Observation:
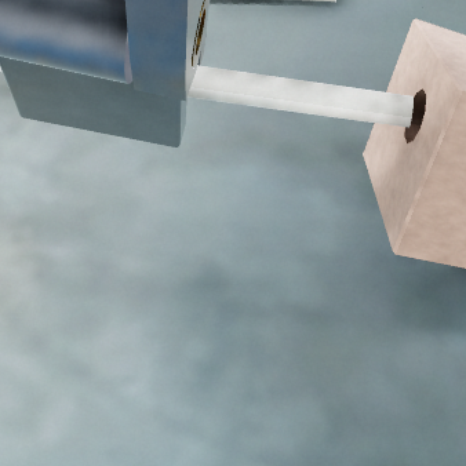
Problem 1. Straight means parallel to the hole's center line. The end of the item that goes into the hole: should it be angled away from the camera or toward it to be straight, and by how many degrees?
Away from the camera, 14°
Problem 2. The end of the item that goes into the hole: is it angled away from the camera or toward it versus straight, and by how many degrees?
Toward the camera, 14°
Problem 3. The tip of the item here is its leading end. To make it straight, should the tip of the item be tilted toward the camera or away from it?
The tip should be tilted 14° away from the camera.
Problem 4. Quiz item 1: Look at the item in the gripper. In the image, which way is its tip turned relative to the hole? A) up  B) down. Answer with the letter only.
A
